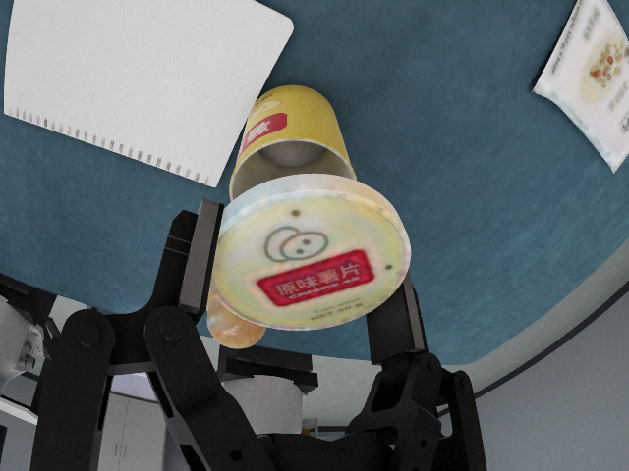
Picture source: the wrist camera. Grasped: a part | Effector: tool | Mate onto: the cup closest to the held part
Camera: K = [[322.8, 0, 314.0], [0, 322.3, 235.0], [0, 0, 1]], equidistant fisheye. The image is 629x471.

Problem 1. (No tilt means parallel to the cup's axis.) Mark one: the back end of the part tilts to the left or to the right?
right

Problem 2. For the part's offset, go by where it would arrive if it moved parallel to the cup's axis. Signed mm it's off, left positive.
-4.5 mm

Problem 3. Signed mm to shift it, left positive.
4.5 mm

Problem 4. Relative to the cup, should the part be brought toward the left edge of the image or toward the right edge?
It should be brought toward the left edge.

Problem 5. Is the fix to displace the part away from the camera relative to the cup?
Yes
